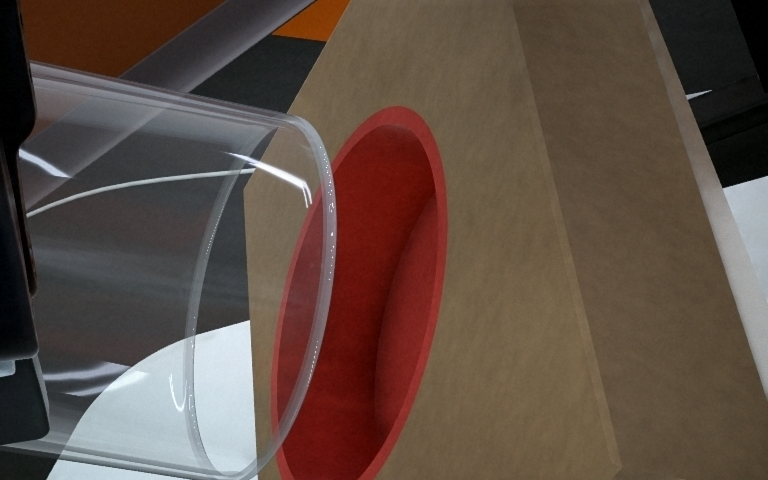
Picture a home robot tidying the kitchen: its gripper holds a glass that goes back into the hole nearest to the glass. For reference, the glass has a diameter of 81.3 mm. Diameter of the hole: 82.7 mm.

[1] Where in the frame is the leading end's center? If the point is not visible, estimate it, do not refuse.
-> (258, 298)
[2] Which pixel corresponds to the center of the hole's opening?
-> (349, 307)
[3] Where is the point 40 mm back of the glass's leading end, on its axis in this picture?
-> (80, 266)
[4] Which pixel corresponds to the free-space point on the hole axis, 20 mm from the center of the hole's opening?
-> (264, 289)
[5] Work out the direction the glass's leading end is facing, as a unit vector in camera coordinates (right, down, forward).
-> [0.89, 0.18, 0.42]
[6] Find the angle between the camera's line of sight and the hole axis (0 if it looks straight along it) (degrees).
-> 68°
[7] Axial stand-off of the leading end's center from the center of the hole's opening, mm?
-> 18 mm
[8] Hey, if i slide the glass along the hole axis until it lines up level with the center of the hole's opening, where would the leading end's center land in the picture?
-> (333, 314)
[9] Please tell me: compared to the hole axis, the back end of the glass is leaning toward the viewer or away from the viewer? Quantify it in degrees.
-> toward, 2°
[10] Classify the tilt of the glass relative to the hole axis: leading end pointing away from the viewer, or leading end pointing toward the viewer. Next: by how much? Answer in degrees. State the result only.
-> away, 2°
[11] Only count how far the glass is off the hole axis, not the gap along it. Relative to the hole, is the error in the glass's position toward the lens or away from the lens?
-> Away from the lens
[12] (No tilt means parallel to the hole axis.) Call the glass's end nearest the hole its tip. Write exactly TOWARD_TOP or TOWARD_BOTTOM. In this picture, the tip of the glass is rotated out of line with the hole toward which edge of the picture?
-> TOWARD_TOP
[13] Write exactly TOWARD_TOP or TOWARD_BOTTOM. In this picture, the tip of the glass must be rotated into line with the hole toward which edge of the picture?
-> TOWARD_BOTTOM
